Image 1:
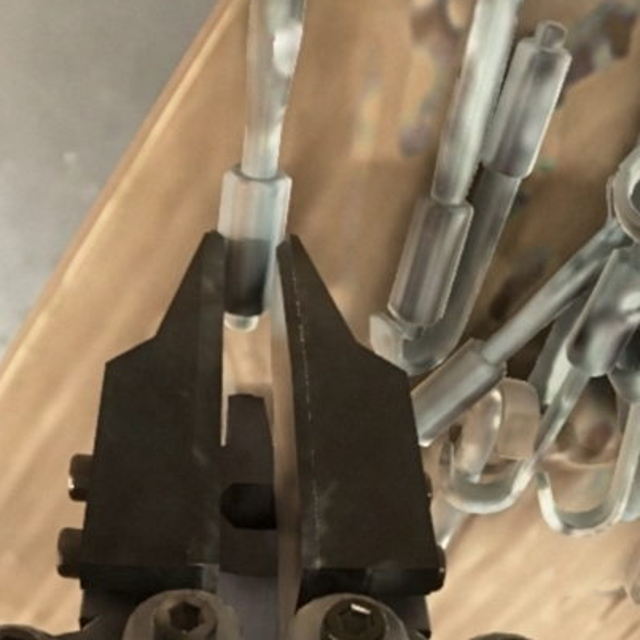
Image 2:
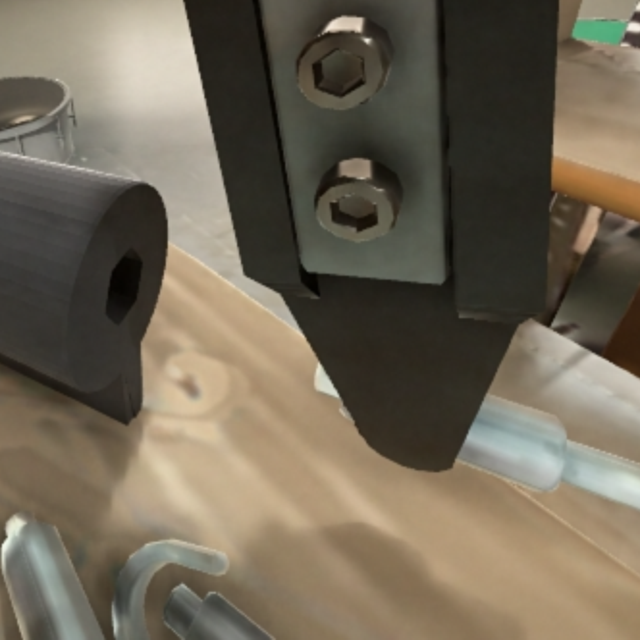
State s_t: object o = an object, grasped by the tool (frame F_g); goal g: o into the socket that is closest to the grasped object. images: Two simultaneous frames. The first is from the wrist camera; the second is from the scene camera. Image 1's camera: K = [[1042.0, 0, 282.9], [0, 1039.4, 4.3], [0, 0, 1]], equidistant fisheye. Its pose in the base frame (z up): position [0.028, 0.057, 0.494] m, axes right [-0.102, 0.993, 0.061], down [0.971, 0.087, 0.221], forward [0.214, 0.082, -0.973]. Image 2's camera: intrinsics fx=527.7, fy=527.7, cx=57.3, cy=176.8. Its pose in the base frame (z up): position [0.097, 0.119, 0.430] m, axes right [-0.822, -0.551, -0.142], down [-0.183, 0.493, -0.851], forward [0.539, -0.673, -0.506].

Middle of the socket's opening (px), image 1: (254, 505)
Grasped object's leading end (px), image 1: (240, 326)
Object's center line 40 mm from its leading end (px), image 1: (273, 50)
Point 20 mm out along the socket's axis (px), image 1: (267, 394)
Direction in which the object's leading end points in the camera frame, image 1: [-0.12, 0.97, 0.23]
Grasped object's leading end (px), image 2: (316, 372)
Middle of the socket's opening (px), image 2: (124, 286)
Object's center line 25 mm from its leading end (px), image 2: (575, 463)
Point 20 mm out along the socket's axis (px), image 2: (268, 334)
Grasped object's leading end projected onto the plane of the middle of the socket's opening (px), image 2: (140, 310)
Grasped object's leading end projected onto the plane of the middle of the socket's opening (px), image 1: (225, 468)
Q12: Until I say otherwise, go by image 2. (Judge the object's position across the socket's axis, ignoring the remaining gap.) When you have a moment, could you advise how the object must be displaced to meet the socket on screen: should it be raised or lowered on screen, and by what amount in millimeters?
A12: Raised, 3 mm
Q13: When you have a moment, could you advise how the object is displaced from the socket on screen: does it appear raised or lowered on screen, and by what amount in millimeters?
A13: Lowered, 3 mm
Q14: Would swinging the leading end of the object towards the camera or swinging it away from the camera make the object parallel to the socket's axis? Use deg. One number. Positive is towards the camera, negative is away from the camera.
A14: 1
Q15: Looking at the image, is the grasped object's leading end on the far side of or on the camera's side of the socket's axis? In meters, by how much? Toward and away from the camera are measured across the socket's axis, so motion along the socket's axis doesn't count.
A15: Far side, 0.009 m
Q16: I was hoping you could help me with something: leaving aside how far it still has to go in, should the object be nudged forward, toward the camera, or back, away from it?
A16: forward
